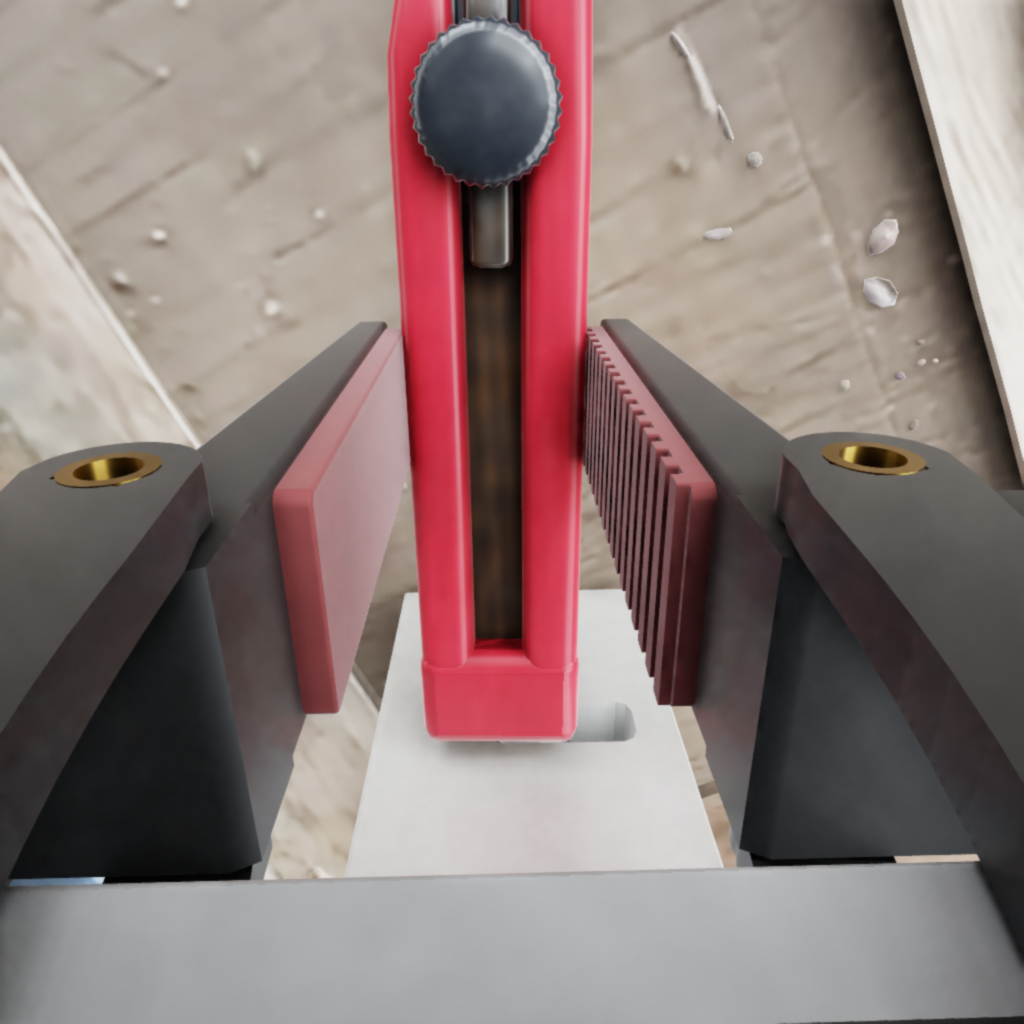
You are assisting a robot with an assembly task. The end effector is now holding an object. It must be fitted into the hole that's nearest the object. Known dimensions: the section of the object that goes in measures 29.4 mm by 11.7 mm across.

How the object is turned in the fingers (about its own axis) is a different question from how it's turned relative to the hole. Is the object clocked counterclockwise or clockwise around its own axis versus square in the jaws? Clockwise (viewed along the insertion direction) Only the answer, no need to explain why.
clockwise
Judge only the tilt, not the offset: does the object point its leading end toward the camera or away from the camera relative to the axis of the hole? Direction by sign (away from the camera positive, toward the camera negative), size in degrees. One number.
-1
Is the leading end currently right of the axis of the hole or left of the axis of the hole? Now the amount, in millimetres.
left, 12.3 mm
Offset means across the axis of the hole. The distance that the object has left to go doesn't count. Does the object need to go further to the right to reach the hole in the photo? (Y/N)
Y
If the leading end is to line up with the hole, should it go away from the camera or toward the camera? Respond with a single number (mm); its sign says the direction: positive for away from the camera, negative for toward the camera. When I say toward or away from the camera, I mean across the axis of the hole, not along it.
+8.8
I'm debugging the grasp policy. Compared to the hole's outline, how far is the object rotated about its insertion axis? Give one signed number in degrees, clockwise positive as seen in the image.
2°
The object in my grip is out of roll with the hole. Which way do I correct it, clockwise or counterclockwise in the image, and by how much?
Counterclockwise, by 2°.
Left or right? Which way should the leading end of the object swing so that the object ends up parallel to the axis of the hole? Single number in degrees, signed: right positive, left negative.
0
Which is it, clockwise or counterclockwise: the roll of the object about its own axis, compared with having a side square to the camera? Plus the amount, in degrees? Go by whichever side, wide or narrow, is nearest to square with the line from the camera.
clockwise, 3 degrees
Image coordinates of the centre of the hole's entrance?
(561, 721)
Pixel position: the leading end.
(501, 728)
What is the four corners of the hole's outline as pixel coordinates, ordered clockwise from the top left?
(489, 703), (629, 701), (639, 741), (489, 743)
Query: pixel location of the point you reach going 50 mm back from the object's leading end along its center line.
(496, 492)
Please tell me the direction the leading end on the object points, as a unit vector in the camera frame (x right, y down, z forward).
[0.01, 0.92, 0.39]
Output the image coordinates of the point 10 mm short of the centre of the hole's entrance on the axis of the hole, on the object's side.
(562, 682)
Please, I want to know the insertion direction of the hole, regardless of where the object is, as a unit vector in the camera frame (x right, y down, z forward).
[0.01, 0.91, 0.41]
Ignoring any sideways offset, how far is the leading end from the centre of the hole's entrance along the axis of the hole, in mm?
5.6 mm
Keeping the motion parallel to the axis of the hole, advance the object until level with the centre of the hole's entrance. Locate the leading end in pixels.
(501, 750)
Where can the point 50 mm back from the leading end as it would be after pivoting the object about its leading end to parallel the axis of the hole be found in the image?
(497, 494)
